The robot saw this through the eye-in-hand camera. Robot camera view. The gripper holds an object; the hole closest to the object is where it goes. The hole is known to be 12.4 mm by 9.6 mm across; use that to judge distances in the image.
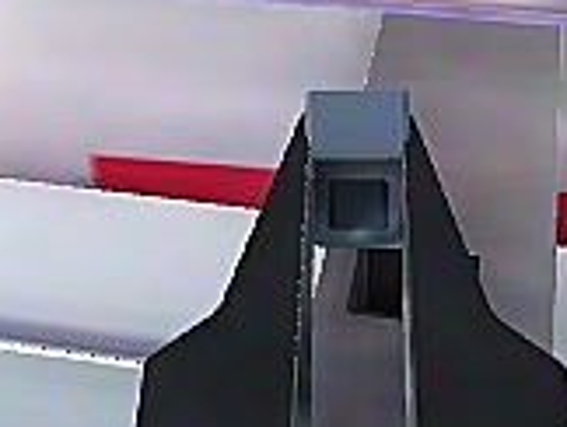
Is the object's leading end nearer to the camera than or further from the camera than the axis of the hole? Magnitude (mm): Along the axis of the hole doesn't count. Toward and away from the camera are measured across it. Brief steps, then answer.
Leading end at (359,217), hole at (414,284)
Gap along the axis ≈ 10.9 mm
Pushed straight in, it lands at (359,289)
Its miss has a component of 6.8 px nearer to the camera
Scale that way ≈ 6.62 px/mm
Offset = 6.8 / 6.62 = 1.0 mm
So: Nearer, 1.0 mm
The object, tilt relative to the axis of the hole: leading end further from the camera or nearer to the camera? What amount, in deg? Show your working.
Leading end at (359,217)
10 mm back along its center line: (358,171)
If it were straight, that would be at (358,147)
The difference has a component of 20.3 px nearer to the camera
At about 6.37 px/mm, that's 20.3 / 6.37 = 3.2 mm
Its rear end leans asin(3.2 / 10) = 19° that way, so its leading end points further from the camera
So: Further, 19°
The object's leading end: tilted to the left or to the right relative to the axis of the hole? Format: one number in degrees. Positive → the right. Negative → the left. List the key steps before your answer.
Leading end at (359,217)
10 mm back along its center line: (358,171)
If it were straight, that would be at (358,147)
The difference has a component of 0.2 px to the right
At about 9.47 px/mm, that's 0.2 / 9.47 = 0.0 mm
Its rear end leans asin(0.0 / 10) = 0° that way
So: 0
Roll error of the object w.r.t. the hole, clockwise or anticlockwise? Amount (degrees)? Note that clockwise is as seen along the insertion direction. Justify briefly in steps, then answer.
Across its leading end, its midline runs from (312,218) to (406,217)
Matched to the hole, that would run from (312,211) to (405,224)
So it's rolled about 9° anticlockwise
So: Anticlockwise, 9°
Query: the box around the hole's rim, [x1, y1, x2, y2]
[354, 247, 471, 323]
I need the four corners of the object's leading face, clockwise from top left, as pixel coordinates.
(312,187), (405,186), (407,249), (311,250)
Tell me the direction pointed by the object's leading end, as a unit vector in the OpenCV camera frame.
[0.03, 0.68, 0.74]
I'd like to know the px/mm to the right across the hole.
8.7
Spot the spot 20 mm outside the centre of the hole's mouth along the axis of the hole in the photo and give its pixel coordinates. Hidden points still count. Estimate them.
(418,149)
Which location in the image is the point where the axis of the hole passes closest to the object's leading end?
(416,212)
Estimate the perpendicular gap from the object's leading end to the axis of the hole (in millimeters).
6.4 mm
